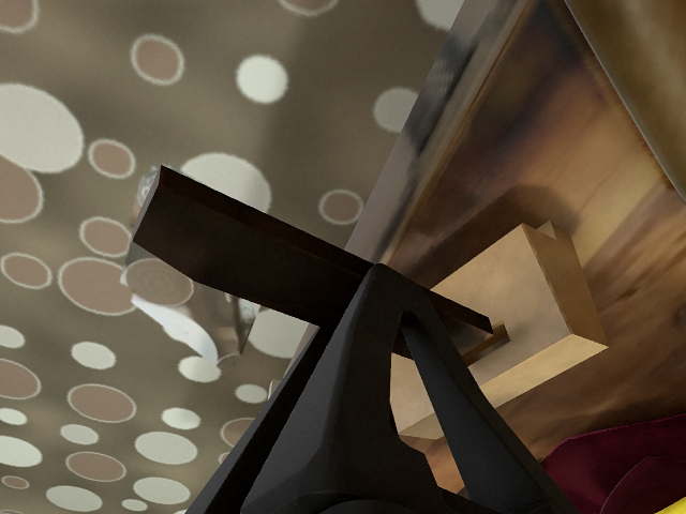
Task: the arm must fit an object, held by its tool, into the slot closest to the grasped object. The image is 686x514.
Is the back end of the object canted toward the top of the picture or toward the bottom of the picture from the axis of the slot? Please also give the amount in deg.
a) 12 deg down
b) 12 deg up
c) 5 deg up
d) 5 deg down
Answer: c

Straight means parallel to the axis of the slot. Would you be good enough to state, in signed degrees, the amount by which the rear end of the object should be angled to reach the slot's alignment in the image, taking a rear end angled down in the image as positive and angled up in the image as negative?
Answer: +5°

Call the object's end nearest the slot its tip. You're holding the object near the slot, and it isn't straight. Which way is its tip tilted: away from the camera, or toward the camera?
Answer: toward

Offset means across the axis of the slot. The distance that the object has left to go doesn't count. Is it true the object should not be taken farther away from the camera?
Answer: No

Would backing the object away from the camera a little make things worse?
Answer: No

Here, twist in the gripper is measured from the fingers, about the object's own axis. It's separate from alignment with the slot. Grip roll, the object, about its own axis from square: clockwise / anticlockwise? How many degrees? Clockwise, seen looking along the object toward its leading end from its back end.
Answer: 1 deg anticlockwise

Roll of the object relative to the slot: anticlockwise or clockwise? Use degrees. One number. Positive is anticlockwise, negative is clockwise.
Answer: 1
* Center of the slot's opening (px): (477, 347)
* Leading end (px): (464, 344)
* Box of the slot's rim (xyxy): [447, 319, 510, 375]
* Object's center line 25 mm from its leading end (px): (400, 317)
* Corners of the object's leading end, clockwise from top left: (437, 353), (488, 317), (494, 335), (441, 370)
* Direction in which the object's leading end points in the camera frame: [0.78, 0.35, 0.52]
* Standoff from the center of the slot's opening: 9 mm
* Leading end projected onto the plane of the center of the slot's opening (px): (482, 349)
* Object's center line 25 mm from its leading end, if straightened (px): (404, 327)
